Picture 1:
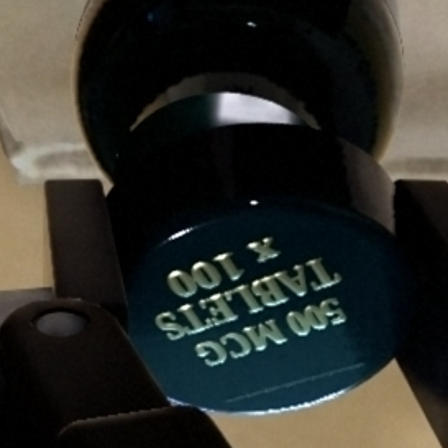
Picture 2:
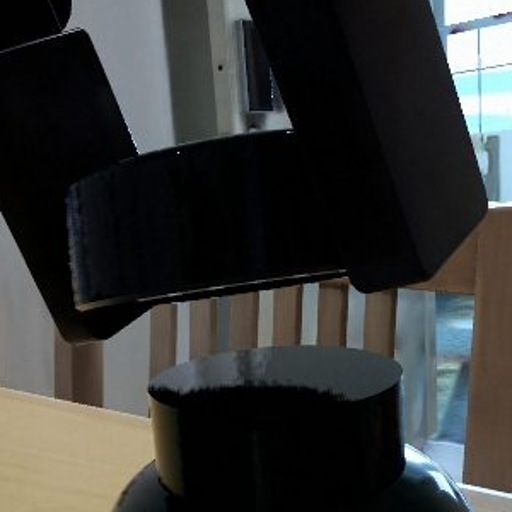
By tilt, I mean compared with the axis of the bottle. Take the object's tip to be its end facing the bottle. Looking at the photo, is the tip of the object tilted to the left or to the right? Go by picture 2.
To the right.
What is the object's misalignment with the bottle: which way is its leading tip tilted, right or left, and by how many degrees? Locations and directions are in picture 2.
Right, 3 degrees
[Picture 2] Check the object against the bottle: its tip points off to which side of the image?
Right
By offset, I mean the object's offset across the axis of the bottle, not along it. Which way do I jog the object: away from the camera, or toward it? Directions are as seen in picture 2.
toward
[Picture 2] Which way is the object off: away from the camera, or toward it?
away
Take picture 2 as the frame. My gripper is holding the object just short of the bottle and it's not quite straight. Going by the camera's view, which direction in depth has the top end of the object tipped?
Away from the camera
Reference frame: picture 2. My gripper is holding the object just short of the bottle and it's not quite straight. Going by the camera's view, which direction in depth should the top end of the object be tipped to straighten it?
Toward the camera
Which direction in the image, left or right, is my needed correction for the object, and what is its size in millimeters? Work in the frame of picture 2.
Right, 2.8 mm
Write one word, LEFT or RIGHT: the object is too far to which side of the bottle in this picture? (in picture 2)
LEFT
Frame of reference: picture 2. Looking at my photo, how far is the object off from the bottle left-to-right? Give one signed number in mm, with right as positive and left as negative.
-2.8 mm
